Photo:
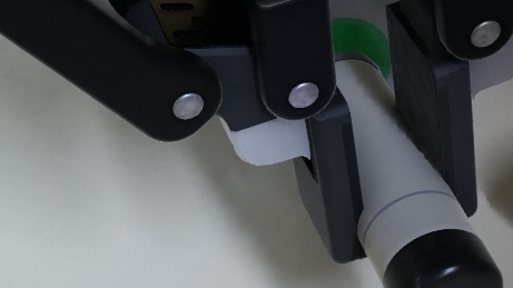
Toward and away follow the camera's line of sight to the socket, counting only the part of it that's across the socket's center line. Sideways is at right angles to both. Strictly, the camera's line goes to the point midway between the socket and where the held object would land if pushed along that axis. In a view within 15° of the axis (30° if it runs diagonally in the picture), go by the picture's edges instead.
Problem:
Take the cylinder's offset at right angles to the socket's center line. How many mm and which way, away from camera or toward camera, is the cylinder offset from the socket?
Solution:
1.1 mm toward the camera.
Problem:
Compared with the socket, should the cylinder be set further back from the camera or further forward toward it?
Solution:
Further back
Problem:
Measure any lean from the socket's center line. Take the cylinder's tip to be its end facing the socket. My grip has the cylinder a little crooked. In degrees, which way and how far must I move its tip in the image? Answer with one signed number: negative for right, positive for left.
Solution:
3°
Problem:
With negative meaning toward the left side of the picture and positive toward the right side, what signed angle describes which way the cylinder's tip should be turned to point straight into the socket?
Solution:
-3°
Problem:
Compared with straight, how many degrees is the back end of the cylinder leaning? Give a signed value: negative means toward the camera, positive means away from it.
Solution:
+4°
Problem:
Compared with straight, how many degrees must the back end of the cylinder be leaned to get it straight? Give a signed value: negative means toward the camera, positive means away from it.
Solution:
-4°
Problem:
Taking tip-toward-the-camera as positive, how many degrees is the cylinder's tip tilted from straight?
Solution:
4 degrees
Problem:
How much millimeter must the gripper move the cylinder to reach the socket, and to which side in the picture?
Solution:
1.5 mm to the right
